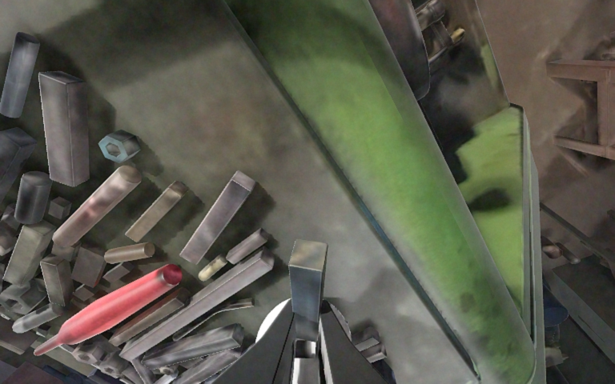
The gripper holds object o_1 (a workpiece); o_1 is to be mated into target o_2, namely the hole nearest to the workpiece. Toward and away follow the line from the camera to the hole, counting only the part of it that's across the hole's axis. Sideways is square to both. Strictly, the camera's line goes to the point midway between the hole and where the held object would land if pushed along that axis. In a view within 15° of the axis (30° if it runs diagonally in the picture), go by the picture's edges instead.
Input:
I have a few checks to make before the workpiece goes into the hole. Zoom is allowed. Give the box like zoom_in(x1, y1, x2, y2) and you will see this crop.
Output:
zoom_in(250, 260, 350, 360)
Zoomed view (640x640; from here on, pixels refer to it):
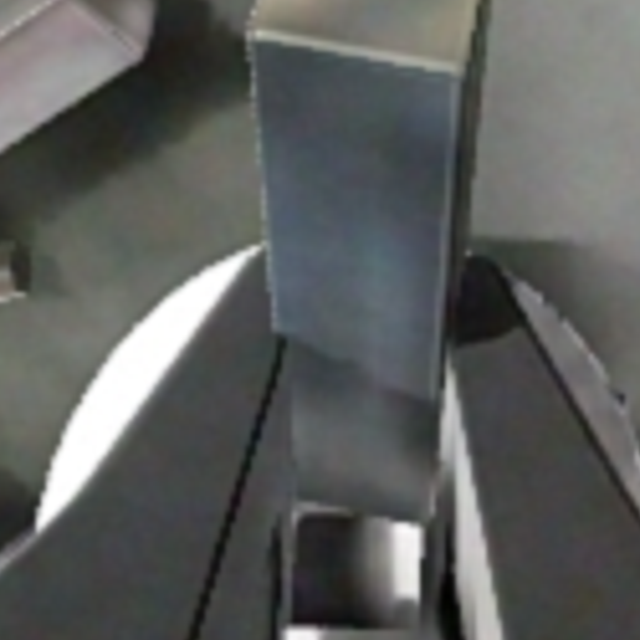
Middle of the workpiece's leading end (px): x=371, y=438
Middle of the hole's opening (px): x=339, y=533
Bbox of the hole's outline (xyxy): [253, 444, 421, 629]
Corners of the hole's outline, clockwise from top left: x=266, y=445, x=421, y=444, x=419, y=629, x=253, y=628
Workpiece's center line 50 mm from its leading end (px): x=376, y=66
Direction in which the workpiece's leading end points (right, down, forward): [0.00, 0.72, 0.69]
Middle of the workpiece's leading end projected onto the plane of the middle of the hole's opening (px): x=378, y=460
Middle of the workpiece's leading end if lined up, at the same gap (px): x=332, y=513
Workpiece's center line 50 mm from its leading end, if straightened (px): x=263, y=77

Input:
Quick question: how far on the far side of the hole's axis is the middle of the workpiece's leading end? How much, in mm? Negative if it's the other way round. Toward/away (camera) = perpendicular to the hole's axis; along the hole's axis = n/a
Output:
3

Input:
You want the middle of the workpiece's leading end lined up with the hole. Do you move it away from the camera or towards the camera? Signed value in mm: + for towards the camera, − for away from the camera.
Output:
3

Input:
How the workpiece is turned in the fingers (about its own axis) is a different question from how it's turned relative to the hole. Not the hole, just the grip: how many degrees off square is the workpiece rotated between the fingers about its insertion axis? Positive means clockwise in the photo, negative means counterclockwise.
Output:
9.2°

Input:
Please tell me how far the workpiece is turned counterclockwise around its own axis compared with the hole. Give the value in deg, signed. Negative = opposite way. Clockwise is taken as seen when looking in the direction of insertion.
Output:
-9.4

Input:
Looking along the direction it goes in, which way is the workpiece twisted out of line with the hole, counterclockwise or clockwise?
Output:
It's twisted 9.4° clockwise out of line.

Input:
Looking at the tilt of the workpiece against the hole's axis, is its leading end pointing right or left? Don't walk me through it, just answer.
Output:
Left

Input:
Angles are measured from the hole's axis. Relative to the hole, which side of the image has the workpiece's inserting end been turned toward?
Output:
Left
